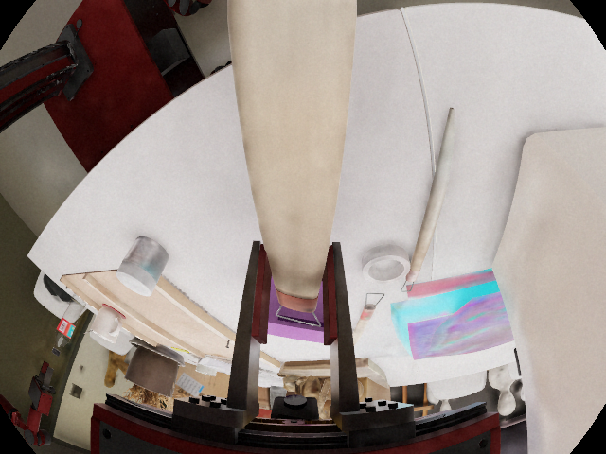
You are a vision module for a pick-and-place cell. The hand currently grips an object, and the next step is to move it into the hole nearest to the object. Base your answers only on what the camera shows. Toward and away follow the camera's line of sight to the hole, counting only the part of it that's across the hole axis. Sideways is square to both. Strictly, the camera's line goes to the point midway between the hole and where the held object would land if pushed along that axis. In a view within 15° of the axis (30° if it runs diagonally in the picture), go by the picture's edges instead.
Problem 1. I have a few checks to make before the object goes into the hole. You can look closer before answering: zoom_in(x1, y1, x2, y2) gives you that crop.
zoom_in(240, 170, 430, 360)
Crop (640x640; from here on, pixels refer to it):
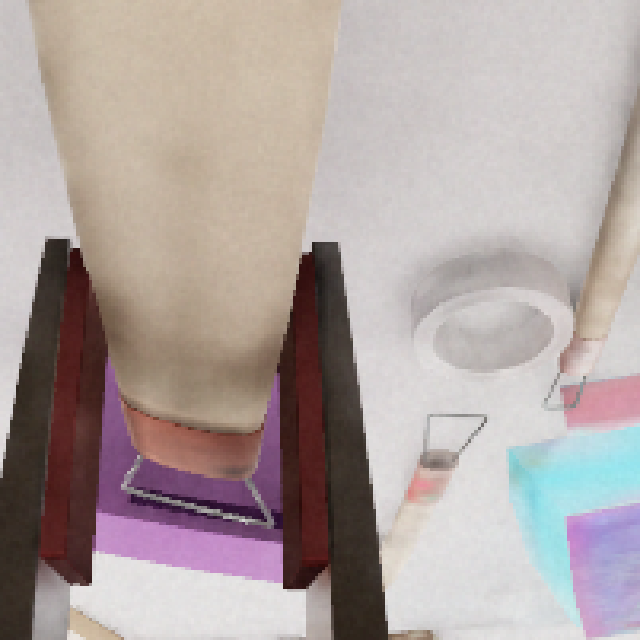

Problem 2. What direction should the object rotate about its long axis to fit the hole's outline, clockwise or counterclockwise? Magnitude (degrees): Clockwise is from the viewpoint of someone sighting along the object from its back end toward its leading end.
7 degrees counterclockwise

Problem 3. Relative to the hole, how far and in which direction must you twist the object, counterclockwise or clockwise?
Twist it 7° counterclockwise.

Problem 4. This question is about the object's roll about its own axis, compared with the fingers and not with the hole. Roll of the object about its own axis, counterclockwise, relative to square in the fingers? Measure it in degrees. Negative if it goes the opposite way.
-14

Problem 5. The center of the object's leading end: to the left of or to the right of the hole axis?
left

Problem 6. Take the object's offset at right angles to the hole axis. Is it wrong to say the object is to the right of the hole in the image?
Yes

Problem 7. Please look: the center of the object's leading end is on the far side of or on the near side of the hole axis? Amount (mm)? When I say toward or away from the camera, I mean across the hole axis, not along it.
4.7 mm to the near side

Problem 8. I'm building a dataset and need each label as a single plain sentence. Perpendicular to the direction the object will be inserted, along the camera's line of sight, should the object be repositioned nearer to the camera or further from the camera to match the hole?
It should be repositioned further from the camera.

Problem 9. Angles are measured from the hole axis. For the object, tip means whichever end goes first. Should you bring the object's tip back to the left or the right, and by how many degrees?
The left, 5°

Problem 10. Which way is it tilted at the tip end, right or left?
right

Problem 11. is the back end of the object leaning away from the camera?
no

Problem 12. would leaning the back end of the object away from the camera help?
yes

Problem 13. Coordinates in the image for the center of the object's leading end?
[197, 508]

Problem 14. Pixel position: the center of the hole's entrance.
[210, 509]

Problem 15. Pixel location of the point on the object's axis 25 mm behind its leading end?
[196, 484]

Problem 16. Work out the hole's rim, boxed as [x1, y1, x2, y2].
[127, 485, 291, 530]

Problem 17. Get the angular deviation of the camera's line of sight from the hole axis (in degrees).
23

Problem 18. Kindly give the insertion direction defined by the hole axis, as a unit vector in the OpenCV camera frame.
[-0.16, 0.68, 0.72]

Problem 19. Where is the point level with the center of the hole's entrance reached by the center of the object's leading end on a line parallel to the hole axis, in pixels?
[193, 519]
